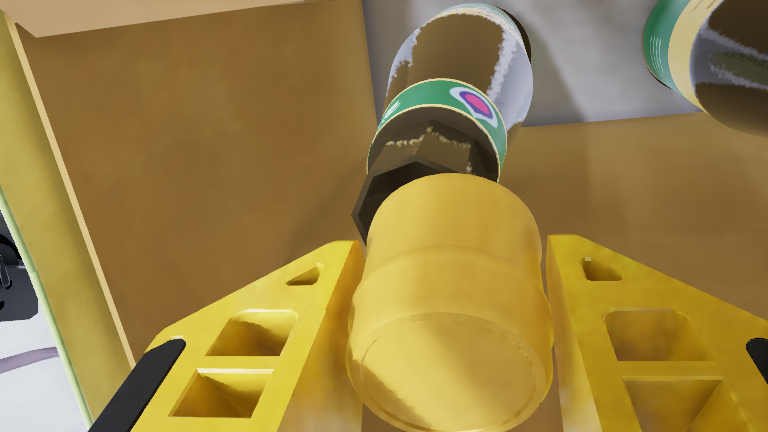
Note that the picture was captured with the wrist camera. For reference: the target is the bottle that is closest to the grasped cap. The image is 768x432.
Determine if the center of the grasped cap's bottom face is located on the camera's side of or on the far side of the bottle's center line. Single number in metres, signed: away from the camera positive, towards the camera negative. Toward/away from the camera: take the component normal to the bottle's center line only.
0.000
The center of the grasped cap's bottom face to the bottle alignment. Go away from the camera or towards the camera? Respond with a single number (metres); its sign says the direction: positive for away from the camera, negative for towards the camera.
0.000
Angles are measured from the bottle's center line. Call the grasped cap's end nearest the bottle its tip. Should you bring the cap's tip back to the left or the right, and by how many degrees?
The right, 5.5°
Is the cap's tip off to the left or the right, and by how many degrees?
The left, 5.5°
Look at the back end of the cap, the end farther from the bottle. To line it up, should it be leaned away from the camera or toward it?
Toward it
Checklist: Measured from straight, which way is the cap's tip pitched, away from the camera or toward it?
The tip is pitched 12.0° toward the camera.
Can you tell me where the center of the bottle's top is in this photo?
(415, 219)
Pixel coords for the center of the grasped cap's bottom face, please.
(452, 245)
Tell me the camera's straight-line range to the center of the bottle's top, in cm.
12.5 cm
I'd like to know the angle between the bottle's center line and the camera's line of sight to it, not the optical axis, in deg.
23.9
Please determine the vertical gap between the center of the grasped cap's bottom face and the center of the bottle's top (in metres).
0.008
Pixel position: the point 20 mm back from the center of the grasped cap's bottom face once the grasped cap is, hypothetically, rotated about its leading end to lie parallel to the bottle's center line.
(443, 295)
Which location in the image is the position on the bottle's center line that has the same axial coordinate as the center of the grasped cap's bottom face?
(410, 233)
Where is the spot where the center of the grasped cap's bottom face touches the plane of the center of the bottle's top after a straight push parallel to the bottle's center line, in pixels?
(455, 229)
